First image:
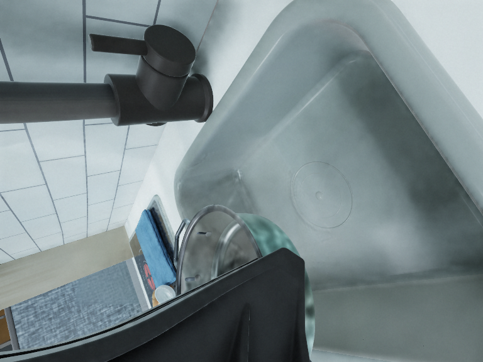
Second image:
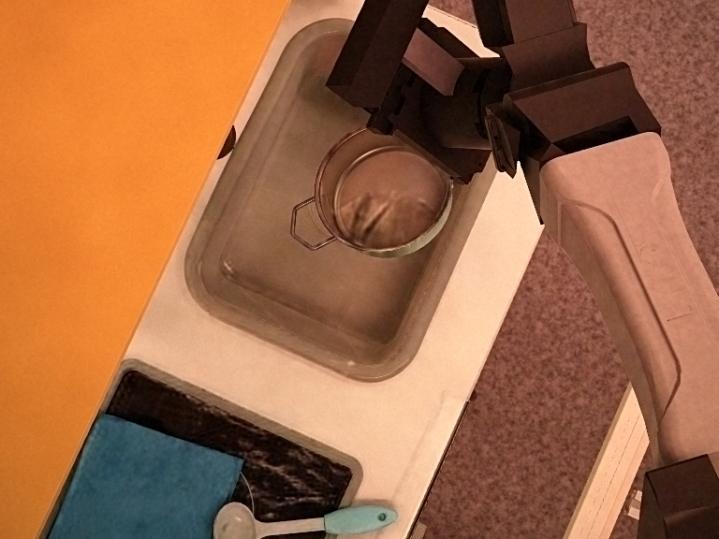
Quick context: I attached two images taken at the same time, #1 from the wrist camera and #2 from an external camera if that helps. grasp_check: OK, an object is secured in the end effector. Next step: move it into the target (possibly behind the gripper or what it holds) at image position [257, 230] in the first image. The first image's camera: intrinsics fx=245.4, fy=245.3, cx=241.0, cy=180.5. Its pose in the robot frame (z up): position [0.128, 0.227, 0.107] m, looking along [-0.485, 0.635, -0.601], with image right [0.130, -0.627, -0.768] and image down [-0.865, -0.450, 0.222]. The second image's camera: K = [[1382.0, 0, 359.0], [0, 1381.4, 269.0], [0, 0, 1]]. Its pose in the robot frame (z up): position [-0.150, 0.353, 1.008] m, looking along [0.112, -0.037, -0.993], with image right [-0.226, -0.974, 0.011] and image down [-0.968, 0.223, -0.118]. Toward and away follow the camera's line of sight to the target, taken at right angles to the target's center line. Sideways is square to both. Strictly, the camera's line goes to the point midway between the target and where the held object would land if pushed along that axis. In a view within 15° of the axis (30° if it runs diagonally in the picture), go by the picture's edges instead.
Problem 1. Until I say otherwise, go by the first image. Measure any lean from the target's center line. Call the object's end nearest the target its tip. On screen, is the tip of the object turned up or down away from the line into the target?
down
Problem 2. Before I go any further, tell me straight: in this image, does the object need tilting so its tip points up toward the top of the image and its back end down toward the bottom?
Yes
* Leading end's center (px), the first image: [256, 291]
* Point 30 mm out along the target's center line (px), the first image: [221, 247]
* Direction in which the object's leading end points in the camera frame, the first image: [0.82, 0.11, 0.57]
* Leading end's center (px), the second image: [392, 201]
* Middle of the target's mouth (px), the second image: [349, 194]
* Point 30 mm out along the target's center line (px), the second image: [349, 187]
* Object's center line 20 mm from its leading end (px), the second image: [385, 190]
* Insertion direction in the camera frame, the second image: [-0.01, 0.12, 0.99]
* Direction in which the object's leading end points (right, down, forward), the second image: [0.25, 0.32, 0.91]
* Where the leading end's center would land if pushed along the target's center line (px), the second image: [391, 206]
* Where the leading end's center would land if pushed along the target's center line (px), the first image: [283, 273]
